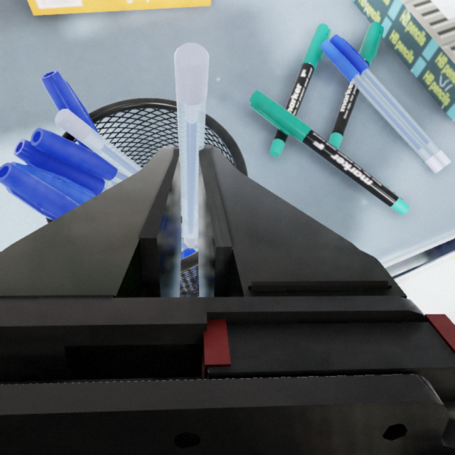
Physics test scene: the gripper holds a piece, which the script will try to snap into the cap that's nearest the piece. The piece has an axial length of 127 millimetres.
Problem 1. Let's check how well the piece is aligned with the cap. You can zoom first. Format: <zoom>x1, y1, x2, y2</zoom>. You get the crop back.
<zoom>130, 190, 230, 290</zoom>
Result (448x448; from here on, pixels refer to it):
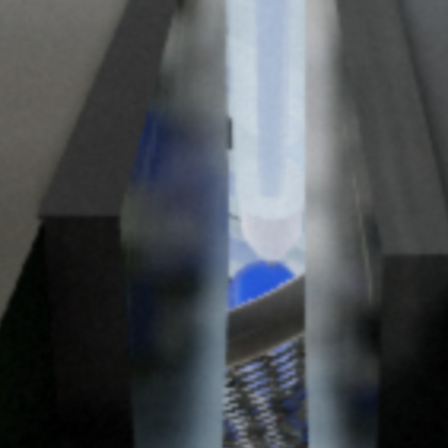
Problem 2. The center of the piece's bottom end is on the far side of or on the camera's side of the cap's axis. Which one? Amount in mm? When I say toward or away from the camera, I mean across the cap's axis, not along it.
2.9 mm to the camera's side
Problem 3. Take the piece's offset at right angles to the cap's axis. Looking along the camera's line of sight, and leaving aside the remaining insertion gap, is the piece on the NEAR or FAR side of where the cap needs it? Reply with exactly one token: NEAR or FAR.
NEAR
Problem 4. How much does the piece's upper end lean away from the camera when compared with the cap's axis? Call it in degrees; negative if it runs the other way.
0
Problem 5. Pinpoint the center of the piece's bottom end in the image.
(271, 265)
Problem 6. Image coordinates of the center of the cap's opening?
(264, 294)
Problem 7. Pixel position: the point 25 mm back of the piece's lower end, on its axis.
(272, 184)
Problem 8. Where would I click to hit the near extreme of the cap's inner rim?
(265, 324)
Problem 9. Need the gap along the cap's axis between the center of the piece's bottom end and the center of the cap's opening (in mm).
19.1
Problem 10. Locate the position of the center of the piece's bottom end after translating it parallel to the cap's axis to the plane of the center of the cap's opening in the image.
(272, 316)
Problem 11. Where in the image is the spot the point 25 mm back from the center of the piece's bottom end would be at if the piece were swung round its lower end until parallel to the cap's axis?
(270, 184)
